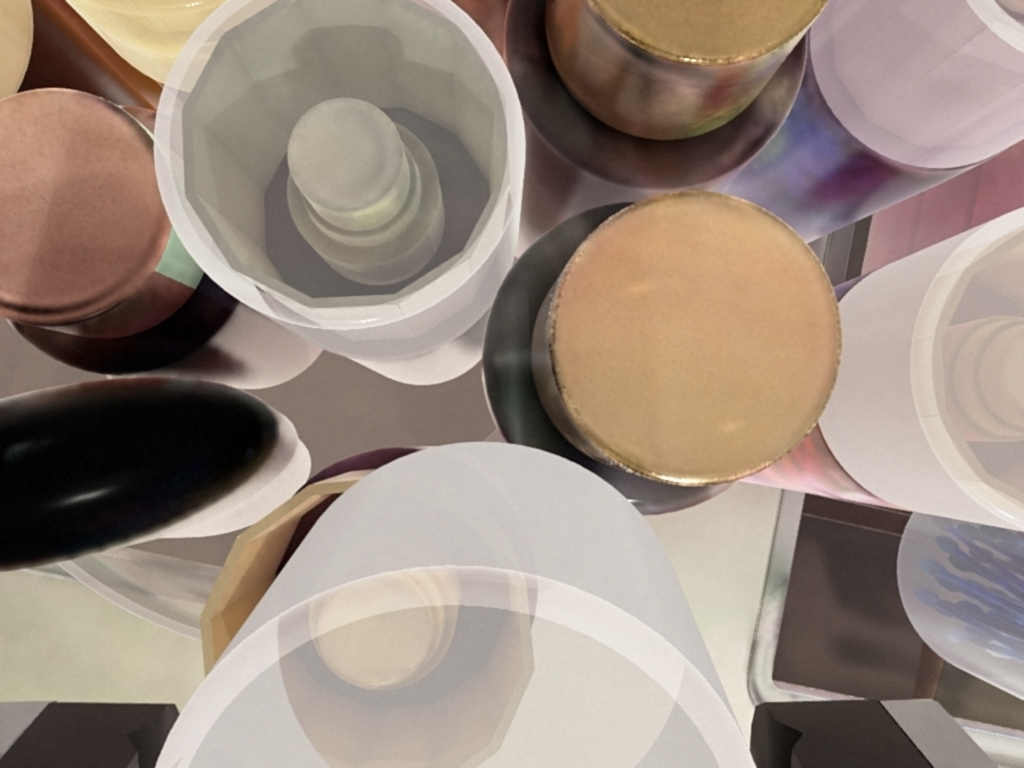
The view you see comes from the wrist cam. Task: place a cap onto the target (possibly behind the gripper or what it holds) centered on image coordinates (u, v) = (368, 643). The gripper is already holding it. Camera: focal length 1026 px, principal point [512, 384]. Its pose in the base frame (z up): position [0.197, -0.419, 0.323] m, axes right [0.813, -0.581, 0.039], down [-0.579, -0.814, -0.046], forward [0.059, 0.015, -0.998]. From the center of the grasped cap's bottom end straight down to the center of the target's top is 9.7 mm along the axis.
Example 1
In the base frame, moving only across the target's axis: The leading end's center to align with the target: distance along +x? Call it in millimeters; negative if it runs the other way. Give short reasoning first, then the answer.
Move right ≈ -14.6 mm, along [0.81, -0.58, 0.00]
Move toward the bottom of the picture ≈ 2.1 mm, along [-0.58, -0.81, 0.00]
x: -14.6 × 0.81 + 2.1 × -0.58 = -13.0 mm
Answer: -13.0
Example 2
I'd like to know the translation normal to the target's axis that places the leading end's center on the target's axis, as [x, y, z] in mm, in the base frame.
[-13.1, 6.7, 0.0]
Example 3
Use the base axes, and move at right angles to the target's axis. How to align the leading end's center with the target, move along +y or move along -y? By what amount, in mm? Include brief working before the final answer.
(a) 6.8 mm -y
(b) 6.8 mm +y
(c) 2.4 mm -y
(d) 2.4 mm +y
Move right ≈ -14.6 mm, along [0.81, -0.58, 0.00]
Move toward the bottom of the picture ≈ 2.1 mm, along [-0.58, -0.81, 0.00]
y: -14.6 × -0.58 + 2.1 × -0.81 = 6.8 mm
Answer: b
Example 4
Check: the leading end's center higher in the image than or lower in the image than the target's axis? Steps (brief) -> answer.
Leading end at [482, 641], target at [368, 643]
Gap along the axis ≈ 9.7 mm
Pushed straight on, it lands at [481, 626]
Its miss has a component of 16.6 px toward the top of the picture
Scale that way ≈ 7.86 px/mm
Offset = 16.6 / 7.86 = 2.1 mm
Answer: Higher
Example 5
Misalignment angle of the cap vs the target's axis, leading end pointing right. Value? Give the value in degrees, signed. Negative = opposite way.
2
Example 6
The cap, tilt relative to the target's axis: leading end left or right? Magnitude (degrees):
2° right
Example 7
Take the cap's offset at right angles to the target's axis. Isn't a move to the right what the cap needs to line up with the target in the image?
No
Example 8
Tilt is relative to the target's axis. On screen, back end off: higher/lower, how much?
Lower, 11°
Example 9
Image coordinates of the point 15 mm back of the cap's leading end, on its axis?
[477, 697]
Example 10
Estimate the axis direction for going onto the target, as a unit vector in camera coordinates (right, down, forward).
[-0.04, 0.05, 1.00]
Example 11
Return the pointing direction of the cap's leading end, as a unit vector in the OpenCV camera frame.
[0.00, -0.14, 0.99]
